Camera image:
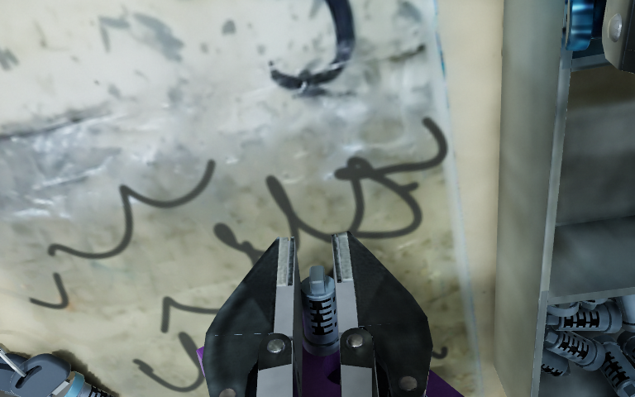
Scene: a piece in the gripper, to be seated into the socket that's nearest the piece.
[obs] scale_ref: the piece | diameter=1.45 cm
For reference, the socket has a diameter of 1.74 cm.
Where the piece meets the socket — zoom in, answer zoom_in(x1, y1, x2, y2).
zoom_in(240, 230, 400, 390)
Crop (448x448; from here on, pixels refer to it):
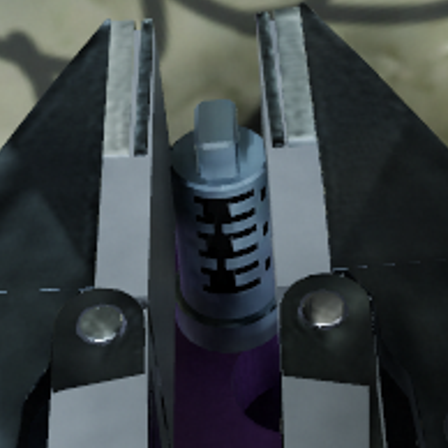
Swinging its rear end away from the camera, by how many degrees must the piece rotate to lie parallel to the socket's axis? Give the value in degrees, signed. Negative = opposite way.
1
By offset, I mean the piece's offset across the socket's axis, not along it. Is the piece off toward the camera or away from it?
away
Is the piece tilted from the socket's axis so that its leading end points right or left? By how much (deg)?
left, 1°
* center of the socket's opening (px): (297, 378)
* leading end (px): (231, 310)
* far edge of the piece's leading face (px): (228, 269)
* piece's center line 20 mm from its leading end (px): (221, 192)
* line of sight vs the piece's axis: 44°
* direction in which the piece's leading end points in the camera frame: [0.07, 0.88, 0.48]
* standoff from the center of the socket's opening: 8 mm
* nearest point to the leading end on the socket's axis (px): (293, 332)
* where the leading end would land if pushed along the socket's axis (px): (237, 355)
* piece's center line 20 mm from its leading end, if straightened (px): (217, 191)
